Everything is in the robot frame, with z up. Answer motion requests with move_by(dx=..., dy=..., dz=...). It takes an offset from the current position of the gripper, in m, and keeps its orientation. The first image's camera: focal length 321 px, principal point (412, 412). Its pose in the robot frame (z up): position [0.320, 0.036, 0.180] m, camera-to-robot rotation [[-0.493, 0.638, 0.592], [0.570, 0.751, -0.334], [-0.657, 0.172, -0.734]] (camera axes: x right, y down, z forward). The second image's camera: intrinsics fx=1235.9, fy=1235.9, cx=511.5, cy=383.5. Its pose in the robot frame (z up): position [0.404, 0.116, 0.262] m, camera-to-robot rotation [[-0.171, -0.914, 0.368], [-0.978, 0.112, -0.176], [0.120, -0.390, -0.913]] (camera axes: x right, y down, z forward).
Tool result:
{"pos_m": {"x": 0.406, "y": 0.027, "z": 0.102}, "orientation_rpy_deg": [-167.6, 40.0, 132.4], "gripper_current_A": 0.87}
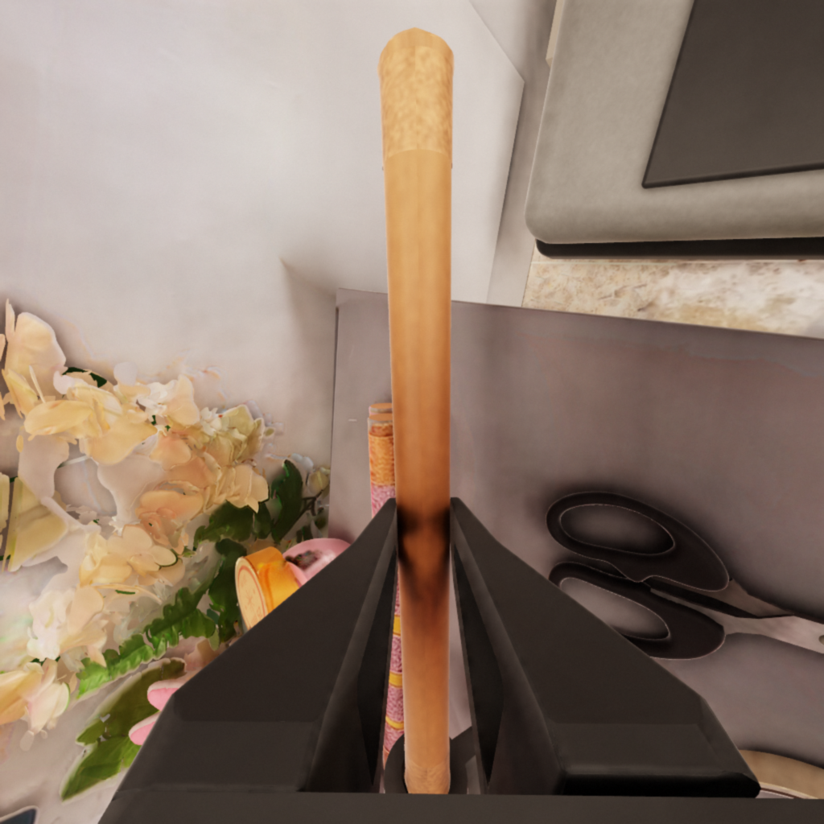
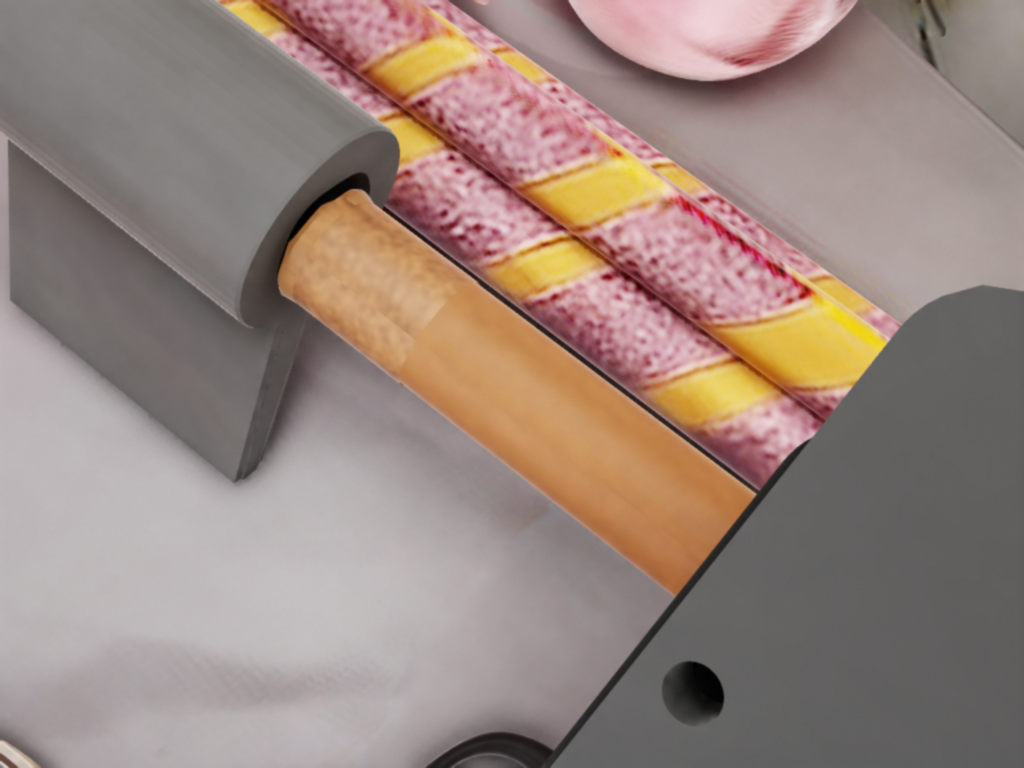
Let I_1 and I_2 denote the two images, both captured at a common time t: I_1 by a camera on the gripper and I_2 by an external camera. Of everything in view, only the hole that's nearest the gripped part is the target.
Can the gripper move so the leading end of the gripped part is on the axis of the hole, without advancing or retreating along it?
move_by(dx=0.001, dy=-0.001, dz=-0.001)
